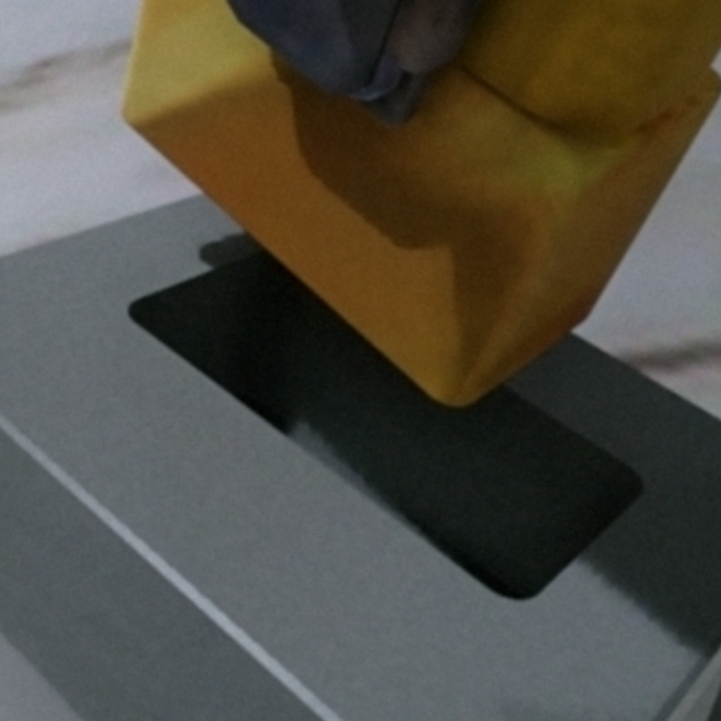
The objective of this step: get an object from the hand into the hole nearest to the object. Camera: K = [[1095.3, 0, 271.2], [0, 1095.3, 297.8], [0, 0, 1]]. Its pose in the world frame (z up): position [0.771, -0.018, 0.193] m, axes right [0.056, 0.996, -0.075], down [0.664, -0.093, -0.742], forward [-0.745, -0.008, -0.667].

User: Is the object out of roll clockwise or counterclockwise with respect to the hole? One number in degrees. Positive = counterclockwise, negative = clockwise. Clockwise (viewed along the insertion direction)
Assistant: -1.2
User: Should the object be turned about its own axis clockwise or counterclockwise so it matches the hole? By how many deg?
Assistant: 1.2 degrees counterclockwise
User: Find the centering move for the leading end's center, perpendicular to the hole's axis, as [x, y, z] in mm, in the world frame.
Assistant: [16.4, 6.3, 0.6]
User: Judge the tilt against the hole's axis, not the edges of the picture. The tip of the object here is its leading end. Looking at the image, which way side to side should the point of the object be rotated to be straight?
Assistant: Right
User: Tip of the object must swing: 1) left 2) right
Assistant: 2
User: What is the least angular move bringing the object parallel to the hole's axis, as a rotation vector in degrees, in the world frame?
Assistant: [1, -11, 3]
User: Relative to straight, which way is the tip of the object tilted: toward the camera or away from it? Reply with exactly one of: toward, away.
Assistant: away
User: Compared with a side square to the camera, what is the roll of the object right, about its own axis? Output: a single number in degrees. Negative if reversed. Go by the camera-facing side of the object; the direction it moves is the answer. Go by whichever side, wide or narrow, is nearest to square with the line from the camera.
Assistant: -30.2
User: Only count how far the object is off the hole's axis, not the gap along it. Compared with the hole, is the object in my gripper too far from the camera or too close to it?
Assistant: It's too far from the camera.
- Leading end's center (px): [348, 208]
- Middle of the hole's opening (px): [377, 392]
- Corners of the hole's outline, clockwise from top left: [115, 307], [280, 243], [654, 482], [520, 612]
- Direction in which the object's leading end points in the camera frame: [-0.23, 0.69, 0.69]
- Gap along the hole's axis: 18.0 mm
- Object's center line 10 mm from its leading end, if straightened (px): [366, 142]
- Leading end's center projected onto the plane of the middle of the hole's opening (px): [319, 316]
